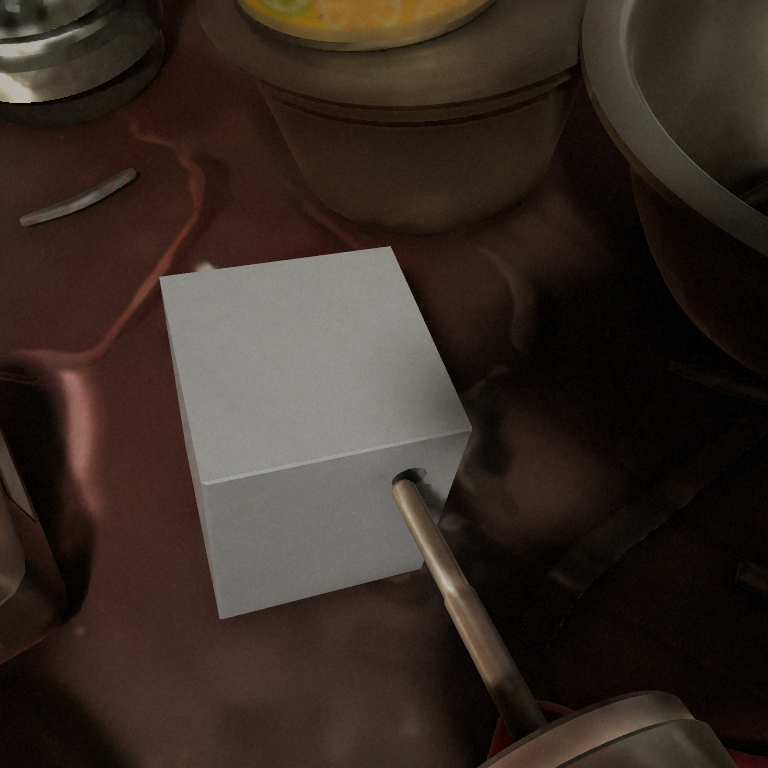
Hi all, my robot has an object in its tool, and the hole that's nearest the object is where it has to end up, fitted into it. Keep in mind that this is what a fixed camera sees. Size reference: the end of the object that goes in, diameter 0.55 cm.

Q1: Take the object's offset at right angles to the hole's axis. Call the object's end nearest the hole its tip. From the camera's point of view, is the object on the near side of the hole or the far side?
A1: The near side.
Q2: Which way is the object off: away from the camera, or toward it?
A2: toward
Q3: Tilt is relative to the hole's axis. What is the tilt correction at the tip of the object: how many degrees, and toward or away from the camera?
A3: 8° toward the camera
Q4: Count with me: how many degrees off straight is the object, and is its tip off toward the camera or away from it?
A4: 8 degrees, away from the camera.
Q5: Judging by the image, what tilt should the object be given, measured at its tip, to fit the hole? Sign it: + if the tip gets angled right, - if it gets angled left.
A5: 6°
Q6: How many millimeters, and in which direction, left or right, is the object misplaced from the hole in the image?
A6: 2.0 mm, left
